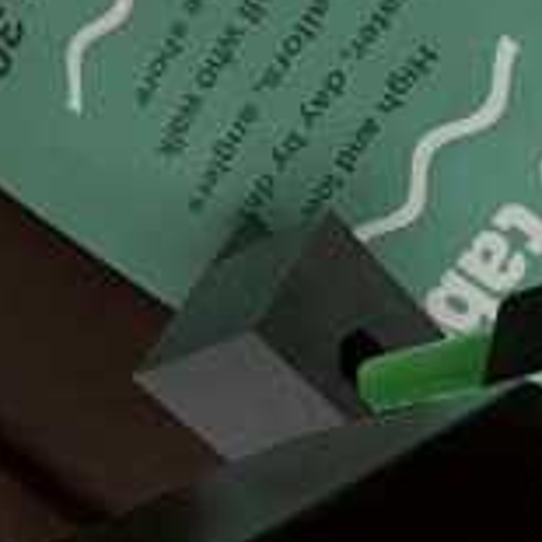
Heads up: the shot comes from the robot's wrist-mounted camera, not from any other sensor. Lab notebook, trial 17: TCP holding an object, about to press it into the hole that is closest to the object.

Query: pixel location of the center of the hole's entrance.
[362, 361]
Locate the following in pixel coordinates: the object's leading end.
[372, 385]
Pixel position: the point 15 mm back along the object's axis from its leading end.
[446, 366]
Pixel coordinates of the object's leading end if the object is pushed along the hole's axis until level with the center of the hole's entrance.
[329, 395]
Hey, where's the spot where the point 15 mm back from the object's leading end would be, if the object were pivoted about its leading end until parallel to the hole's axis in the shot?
[437, 369]
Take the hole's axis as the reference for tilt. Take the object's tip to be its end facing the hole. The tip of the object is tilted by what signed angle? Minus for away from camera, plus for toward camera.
+9.2°
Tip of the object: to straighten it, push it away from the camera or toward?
Away
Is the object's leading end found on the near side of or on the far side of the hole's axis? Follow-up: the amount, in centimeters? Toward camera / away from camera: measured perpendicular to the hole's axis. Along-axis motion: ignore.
1.00 cm to the near side
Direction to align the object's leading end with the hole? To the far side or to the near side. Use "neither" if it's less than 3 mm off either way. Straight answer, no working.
far side
